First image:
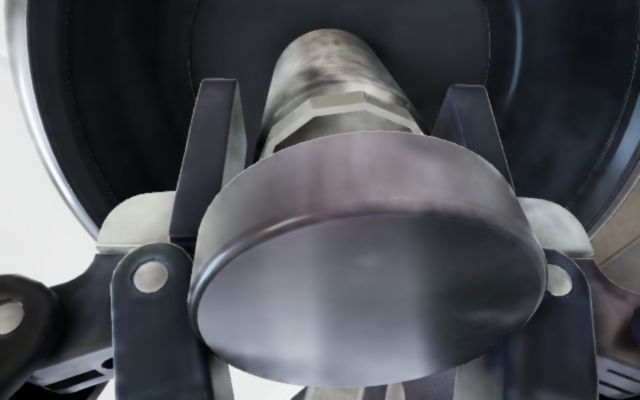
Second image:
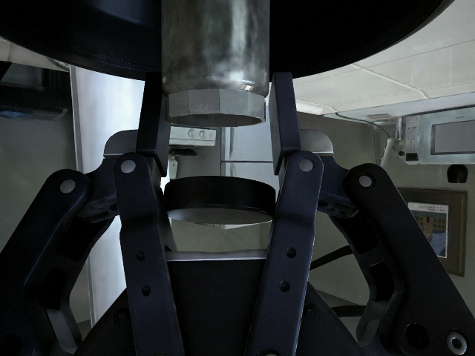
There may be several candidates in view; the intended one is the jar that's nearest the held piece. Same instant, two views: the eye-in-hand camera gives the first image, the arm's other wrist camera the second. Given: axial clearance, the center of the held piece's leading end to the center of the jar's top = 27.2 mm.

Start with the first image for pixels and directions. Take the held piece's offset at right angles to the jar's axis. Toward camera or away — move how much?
5.6 mm away from the camera.

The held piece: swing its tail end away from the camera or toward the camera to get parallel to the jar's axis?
toward

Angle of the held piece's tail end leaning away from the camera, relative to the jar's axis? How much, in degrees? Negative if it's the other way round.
18

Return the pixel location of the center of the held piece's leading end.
[357, 253]

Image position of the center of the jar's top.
[348, 196]

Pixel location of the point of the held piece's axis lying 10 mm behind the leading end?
[366, 316]

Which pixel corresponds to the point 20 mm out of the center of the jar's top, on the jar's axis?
[359, 254]

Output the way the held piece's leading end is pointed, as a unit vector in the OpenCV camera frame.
[-0.06, -0.73, 0.68]

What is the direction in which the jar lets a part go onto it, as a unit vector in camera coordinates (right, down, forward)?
[-0.03, -0.48, 0.87]

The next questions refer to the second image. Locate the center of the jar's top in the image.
[216, 121]

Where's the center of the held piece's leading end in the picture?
[220, 190]

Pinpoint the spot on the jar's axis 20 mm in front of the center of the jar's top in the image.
[216, 173]

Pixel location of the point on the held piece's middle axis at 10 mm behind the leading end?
[219, 214]

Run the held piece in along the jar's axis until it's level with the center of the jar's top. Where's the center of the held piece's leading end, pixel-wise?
[220, 123]

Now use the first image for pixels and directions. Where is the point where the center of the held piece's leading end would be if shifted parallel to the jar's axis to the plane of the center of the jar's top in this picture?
[343, 171]

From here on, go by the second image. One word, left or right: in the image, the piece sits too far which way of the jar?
right

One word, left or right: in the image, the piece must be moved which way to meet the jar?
left
